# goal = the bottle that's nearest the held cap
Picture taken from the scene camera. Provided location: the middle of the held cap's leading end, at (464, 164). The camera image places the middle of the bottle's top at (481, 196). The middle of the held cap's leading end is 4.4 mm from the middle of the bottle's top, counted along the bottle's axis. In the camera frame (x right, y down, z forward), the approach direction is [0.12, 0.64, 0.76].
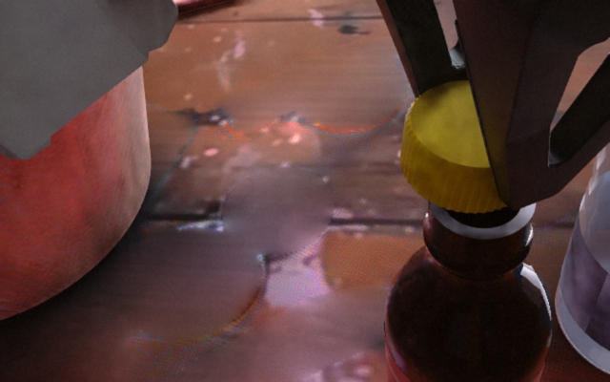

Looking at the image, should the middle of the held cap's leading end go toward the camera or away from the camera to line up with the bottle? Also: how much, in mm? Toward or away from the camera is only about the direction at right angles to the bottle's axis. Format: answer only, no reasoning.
6.1 mm toward
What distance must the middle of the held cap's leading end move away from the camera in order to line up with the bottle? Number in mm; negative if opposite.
-6.1
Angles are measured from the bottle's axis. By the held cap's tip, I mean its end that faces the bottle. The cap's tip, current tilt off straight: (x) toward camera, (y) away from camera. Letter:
x
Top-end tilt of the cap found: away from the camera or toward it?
The top end is tilted 2.4° away from the camera.
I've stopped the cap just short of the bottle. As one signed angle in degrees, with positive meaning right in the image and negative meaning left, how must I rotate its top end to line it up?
-5.4°
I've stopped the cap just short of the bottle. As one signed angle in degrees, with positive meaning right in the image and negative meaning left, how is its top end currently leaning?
5.4°
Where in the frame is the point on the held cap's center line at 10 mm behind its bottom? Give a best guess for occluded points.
(471, 134)
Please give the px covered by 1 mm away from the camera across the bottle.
3.2
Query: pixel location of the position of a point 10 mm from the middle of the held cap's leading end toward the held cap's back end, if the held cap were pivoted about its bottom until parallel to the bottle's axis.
(467, 134)
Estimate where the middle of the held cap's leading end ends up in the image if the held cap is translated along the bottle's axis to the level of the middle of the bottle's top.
(463, 175)
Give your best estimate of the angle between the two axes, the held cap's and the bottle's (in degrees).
5.9
